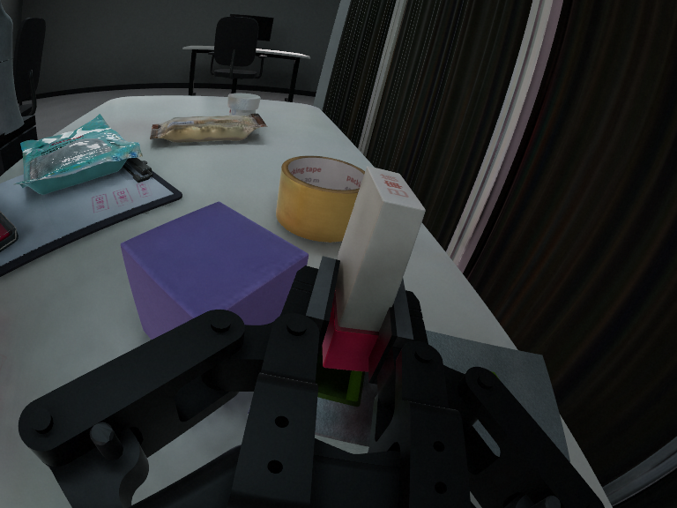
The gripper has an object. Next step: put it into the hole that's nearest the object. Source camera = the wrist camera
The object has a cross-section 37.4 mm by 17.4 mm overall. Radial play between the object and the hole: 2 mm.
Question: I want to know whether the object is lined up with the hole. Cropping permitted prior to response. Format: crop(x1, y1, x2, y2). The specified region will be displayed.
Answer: crop(200, 110, 510, 420)
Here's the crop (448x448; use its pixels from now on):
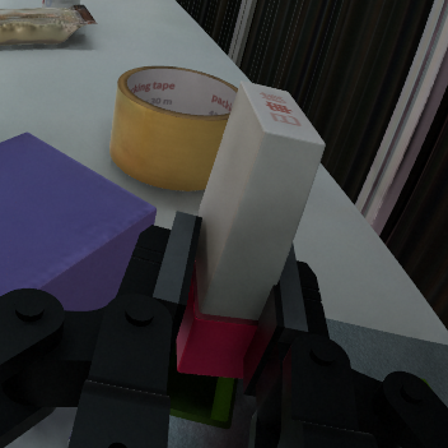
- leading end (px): (206, 323)
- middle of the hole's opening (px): (202, 356)
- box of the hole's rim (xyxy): [151, 299, 243, 422]
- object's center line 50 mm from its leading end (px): (261, 162)
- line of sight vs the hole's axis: 38°
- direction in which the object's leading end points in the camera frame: [-0.23, 0.83, 0.50]
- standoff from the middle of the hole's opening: 0.0150 m
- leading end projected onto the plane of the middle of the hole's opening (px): (196, 355)
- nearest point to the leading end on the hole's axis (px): (213, 324)
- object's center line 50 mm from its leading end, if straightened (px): (255, 169)
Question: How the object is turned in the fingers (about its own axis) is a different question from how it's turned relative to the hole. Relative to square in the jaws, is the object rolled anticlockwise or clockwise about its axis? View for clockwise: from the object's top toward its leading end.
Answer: anticlockwise
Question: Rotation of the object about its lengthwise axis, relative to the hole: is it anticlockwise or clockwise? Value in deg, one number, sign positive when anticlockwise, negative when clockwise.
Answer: 12
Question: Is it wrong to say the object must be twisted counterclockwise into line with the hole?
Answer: Yes
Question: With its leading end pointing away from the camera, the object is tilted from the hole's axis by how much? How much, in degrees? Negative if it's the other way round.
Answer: -5
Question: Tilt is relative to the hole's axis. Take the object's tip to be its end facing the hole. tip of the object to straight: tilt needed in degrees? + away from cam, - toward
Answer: +5°
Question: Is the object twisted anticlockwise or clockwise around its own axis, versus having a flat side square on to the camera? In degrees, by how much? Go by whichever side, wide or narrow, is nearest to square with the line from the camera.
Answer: anticlockwise, 17°
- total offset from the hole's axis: 0.0019 m
